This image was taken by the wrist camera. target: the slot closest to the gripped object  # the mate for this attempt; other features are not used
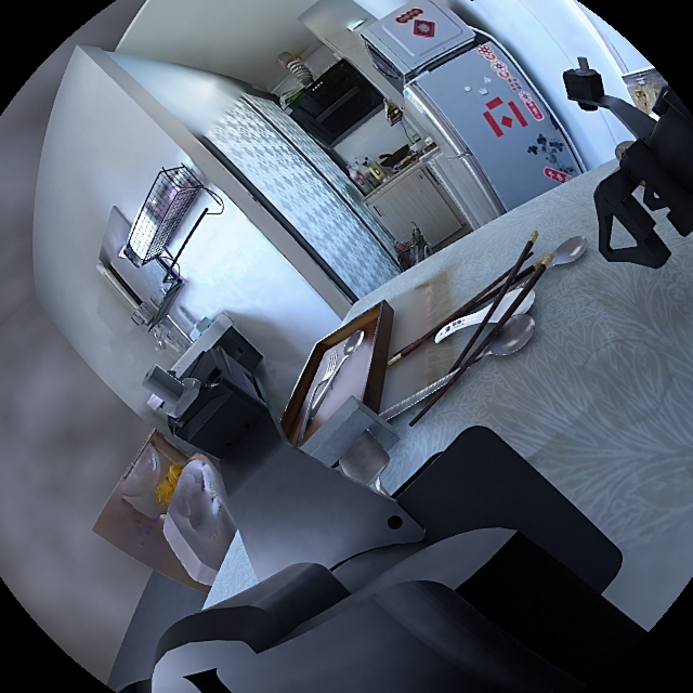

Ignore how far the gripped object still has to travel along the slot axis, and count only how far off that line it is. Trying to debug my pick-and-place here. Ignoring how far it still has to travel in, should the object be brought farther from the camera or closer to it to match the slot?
Farther
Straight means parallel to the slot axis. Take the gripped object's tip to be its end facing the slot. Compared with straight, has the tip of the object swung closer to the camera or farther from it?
farther
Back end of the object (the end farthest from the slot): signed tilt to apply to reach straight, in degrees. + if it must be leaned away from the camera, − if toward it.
3°
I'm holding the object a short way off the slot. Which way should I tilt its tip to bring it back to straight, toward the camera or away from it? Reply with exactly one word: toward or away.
toward
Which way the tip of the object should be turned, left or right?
It should be turned to the right.
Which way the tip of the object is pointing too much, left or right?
It points too much to the left.
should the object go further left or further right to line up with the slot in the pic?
further left
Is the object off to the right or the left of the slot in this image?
The right
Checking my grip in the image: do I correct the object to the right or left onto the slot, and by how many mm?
Left, 8.5 mm
